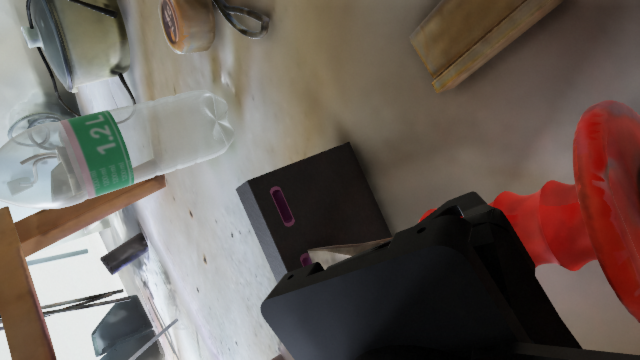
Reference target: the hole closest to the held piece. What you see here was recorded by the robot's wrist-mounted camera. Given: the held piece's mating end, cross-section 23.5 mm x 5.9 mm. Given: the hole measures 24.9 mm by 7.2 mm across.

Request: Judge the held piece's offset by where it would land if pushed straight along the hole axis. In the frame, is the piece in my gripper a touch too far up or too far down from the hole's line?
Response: up

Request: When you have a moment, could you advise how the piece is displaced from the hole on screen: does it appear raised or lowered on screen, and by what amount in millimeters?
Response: Raised, 5.1 mm

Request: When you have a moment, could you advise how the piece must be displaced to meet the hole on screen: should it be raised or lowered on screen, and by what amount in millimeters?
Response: Lowered, 5.1 mm

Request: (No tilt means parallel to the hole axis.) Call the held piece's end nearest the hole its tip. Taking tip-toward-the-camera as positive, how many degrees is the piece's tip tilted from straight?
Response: 7 degrees

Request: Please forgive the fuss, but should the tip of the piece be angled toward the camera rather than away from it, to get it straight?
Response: No
